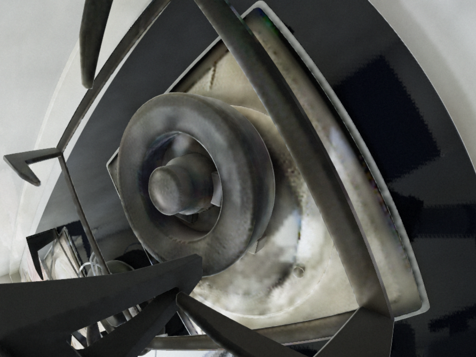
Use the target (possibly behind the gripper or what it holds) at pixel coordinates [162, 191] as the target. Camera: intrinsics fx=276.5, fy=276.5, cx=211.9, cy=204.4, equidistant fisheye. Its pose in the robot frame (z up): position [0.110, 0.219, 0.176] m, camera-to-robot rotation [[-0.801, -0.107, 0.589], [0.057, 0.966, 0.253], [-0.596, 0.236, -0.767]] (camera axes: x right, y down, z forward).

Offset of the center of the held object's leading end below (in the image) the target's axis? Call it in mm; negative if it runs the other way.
4.8

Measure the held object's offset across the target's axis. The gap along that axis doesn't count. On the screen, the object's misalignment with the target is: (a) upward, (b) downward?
(b) downward

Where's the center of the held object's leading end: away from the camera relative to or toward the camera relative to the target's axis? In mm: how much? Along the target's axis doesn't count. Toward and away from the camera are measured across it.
away, 8.4 mm

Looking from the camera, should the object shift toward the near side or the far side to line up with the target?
Near side

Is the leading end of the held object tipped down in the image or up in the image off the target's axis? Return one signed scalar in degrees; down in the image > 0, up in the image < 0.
0

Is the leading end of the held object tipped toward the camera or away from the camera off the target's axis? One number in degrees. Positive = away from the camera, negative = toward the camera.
1

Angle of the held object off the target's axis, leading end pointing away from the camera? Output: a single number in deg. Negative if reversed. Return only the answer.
1

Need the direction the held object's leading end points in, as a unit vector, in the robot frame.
[0.02, 0.01, -1.00]

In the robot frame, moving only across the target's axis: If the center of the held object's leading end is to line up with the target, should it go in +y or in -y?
-y

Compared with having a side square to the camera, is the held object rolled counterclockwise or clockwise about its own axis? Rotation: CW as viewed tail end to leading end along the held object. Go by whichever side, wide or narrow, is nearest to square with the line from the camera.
counterclockwise

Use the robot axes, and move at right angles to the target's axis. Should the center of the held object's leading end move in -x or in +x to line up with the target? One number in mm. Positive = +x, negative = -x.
-6.8

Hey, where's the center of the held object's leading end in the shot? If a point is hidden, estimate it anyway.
[152, 202]

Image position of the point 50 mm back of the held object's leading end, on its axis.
[86, 222]

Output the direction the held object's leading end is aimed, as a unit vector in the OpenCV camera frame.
[0.58, -0.23, 0.78]

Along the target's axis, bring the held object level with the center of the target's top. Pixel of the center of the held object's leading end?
[156, 201]

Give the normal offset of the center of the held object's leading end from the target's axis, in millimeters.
9.7 mm
